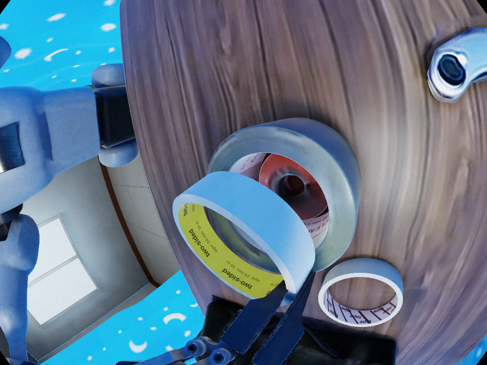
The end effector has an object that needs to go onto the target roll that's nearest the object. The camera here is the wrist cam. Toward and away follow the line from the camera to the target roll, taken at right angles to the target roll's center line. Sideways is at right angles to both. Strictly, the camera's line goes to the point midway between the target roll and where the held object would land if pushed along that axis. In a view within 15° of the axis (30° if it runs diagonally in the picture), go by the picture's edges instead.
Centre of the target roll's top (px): (268, 212)
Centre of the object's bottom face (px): (248, 233)
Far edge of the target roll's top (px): (233, 248)
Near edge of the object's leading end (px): (283, 199)
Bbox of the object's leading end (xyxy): [197, 171, 314, 279]
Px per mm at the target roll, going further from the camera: 1.1
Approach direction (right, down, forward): [0.54, -0.34, 0.77]
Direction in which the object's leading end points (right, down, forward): [0.59, -0.51, 0.62]
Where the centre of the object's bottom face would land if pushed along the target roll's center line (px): (258, 223)
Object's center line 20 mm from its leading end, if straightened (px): (230, 250)

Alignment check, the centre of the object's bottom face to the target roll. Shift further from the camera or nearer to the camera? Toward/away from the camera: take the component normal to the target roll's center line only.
Nearer

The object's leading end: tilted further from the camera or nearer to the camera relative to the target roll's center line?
Nearer

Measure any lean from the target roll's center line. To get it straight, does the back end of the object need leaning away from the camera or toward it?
Toward the camera
